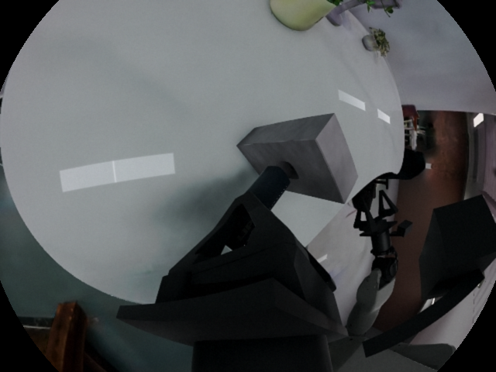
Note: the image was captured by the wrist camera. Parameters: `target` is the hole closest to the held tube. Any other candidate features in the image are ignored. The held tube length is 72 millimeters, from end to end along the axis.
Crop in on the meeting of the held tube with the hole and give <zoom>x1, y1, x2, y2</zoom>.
<zoom>190, 140, 330, 280</zoom>
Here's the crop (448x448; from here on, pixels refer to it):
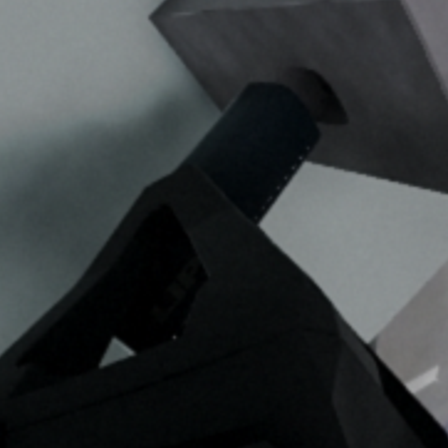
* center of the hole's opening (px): (313, 96)
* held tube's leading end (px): (284, 111)
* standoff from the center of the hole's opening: 11 mm
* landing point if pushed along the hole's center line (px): (308, 82)
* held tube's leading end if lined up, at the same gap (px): (290, 124)

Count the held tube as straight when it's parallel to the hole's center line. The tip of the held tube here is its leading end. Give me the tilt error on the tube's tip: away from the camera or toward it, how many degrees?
Away from the camera, 4°

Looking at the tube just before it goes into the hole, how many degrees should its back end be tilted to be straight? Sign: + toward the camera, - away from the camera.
-4°

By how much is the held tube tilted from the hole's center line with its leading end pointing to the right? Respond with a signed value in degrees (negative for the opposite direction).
-2

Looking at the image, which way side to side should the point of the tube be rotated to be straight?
Right

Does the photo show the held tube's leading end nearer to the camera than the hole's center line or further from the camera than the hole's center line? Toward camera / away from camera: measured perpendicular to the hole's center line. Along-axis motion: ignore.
nearer

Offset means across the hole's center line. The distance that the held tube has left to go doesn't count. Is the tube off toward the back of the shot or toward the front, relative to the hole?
Toward the front

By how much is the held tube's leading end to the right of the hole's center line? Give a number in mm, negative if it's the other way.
-3

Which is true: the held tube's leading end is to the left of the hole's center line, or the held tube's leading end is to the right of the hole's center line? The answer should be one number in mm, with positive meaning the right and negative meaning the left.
-3
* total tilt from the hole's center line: 5°
